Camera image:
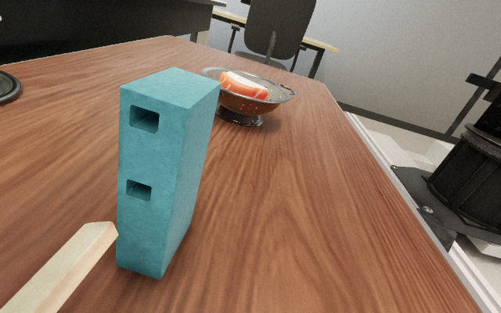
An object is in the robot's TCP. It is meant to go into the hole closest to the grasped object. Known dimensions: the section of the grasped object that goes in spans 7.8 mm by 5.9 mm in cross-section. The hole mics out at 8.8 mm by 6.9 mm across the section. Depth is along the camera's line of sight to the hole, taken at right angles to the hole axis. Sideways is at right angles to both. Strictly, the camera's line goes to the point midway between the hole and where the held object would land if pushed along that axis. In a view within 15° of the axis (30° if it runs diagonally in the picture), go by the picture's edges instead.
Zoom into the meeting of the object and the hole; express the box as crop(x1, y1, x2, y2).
crop(0, 123, 190, 313)
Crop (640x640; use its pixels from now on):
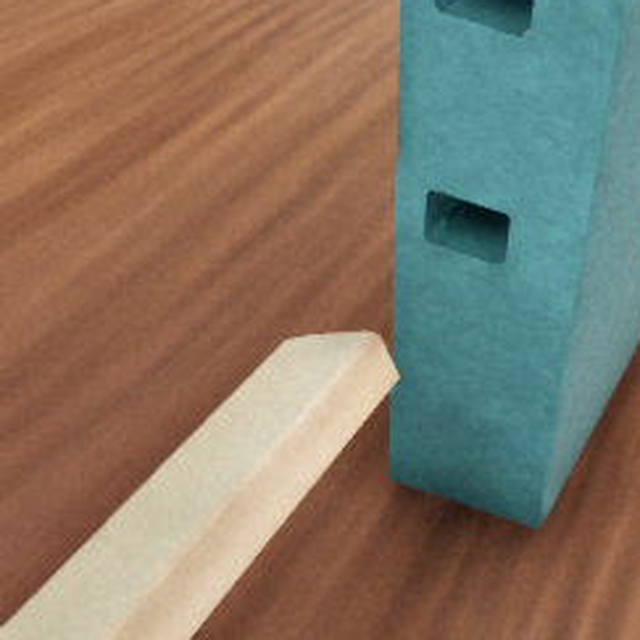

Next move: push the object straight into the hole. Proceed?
Not yet. Turn the object 21° clockwise, as seen from its tail end. Then guide it straight in.
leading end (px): [351, 352]
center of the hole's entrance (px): [466, 228]
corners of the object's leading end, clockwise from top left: [299, 324], [379, 328], [403, 379], [325, 374]
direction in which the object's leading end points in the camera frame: [0.16, -0.49, 0.86]
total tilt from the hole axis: 2°
